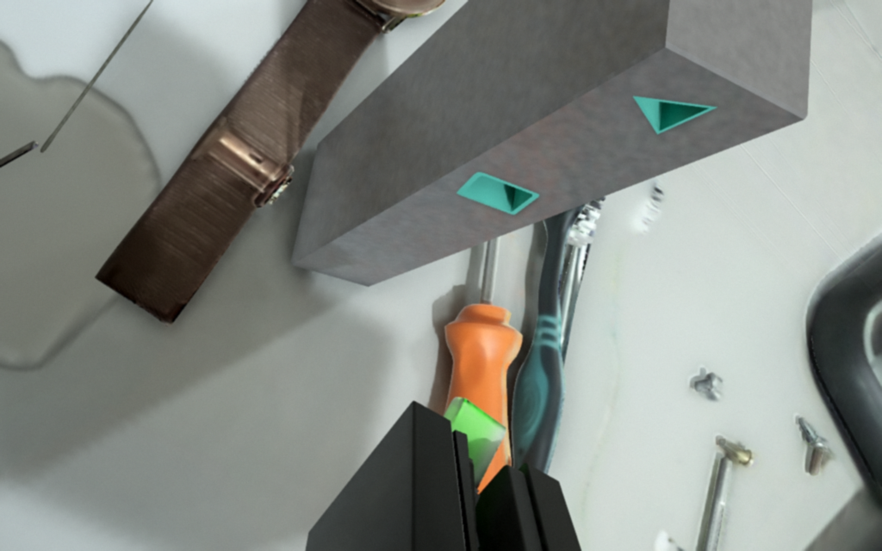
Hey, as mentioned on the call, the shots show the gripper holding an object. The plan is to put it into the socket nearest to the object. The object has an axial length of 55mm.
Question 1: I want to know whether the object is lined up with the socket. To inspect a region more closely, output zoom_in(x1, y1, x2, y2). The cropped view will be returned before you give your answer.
zoom_in(300, 100, 660, 460)
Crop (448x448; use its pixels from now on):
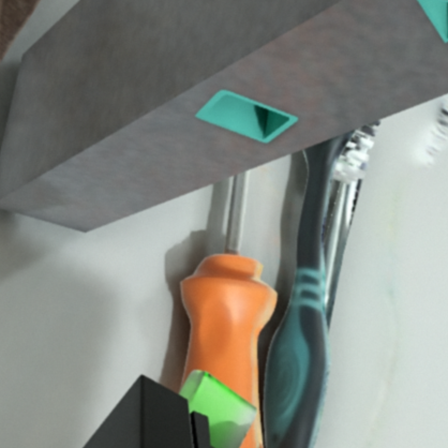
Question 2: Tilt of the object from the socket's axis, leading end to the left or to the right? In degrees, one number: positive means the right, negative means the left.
19
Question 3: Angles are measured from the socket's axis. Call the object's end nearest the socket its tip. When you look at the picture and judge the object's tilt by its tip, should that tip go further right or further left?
The tip should go further left.
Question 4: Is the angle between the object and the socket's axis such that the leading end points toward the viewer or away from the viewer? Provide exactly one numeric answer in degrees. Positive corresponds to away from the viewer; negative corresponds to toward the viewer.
2
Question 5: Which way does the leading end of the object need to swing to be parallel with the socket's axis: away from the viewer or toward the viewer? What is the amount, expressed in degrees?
Toward, 2 degrees
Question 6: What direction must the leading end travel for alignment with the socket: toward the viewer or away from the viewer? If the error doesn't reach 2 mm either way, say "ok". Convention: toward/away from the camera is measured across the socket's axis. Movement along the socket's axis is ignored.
ok
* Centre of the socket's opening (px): (246, 117)
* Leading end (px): (226, 385)
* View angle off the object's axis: 82 degrees
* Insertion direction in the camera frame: [0.17, -0.95, 0.26]
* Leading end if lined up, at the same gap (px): (204, 381)
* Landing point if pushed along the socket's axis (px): (266, 122)
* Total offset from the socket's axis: 2.9 mm
